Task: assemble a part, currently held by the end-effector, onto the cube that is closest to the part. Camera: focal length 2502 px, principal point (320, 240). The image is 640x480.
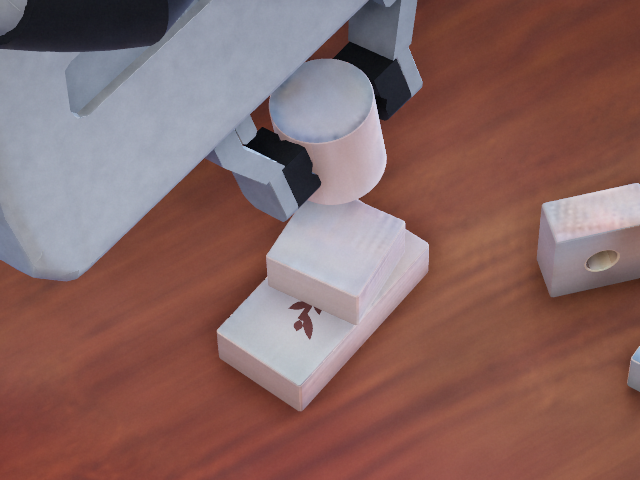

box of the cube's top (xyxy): [263, 180, 407, 298]
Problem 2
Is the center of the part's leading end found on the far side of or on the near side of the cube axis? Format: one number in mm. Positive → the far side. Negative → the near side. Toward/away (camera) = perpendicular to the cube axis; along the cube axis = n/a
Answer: 15.8
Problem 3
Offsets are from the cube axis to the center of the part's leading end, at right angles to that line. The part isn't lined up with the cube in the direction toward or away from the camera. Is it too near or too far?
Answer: Too far
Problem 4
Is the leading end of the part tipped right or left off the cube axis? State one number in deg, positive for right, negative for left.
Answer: 7
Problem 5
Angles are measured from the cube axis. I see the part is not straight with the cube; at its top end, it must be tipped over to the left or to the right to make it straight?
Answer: It must be tipped to the right.
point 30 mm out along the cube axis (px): (334, 176)
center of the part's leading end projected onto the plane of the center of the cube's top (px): (336, 192)
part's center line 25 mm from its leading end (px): (323, 110)
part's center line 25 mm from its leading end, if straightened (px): (334, 109)
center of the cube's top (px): (335, 238)
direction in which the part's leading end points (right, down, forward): [0.14, 0.55, 0.82]
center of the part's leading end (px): (335, 163)
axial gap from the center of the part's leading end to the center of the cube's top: 14.4 mm
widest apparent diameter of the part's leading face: 103 px
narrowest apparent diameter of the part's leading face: 83 px
